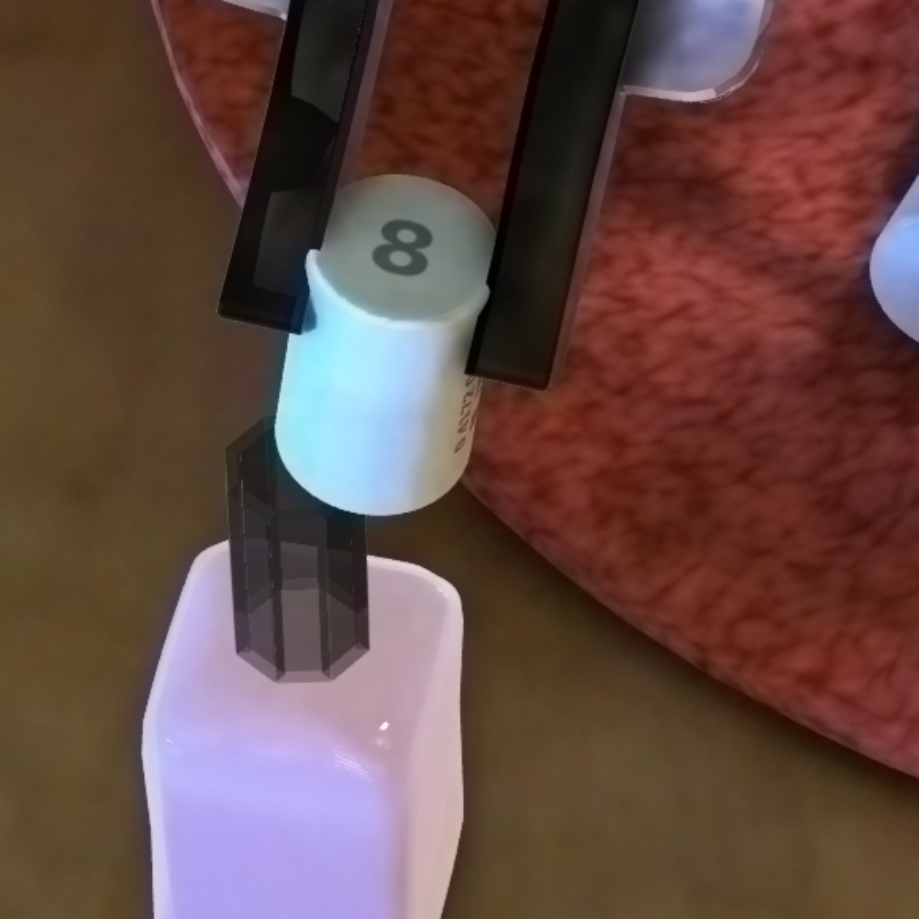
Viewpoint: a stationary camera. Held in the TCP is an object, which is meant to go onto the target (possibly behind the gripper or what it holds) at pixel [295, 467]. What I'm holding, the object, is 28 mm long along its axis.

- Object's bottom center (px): (372, 436)
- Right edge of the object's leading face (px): (470, 440)
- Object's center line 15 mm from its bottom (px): (389, 335)
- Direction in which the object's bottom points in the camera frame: [-0.06, 0.60, 0.80]
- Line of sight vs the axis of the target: 41°
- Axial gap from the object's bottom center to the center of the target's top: 6 mm
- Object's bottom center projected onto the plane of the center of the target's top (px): (373, 483)
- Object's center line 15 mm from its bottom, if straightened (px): (370, 325)
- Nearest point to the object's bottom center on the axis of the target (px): (293, 420)

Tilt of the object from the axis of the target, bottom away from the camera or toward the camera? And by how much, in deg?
5° away

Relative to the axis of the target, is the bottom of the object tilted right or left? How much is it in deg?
6° left

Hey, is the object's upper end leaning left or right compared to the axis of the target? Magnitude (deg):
6° right

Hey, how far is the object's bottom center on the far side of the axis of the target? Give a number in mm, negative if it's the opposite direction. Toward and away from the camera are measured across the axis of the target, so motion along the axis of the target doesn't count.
-2

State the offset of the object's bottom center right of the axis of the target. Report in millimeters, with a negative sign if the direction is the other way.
7

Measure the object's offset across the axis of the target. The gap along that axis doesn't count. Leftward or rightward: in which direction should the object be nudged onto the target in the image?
Leftward
